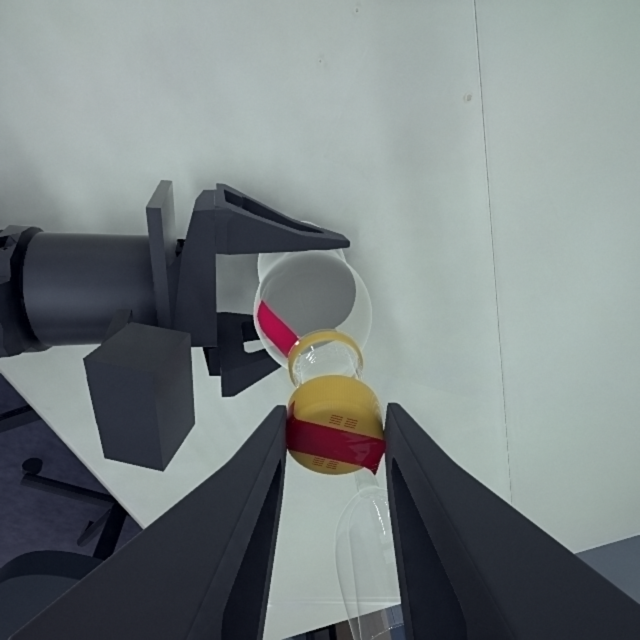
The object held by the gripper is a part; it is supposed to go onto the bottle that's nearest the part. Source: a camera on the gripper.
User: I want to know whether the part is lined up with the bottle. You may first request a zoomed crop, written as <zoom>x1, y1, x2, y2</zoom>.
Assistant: <zoom>260, 290, 460, 490</zoom>
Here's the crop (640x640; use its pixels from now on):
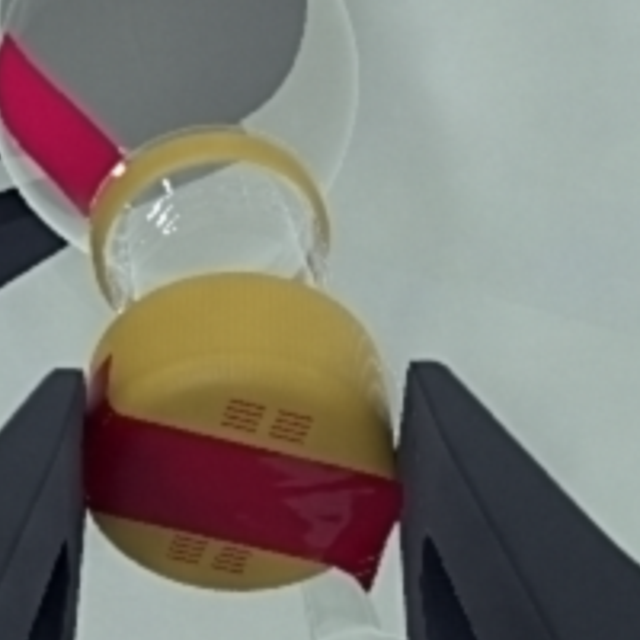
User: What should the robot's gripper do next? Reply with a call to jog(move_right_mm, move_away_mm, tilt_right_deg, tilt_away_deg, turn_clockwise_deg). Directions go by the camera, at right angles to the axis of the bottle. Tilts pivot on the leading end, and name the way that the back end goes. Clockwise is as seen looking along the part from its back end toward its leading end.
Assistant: jog(1.0, 9.0, 8, 2, 0)
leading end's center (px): (236, 391)
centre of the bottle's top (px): (227, 310)
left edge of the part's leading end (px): (91, 410)
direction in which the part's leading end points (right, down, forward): [0.02, -0.48, 0.88]
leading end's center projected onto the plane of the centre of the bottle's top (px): (205, 253)
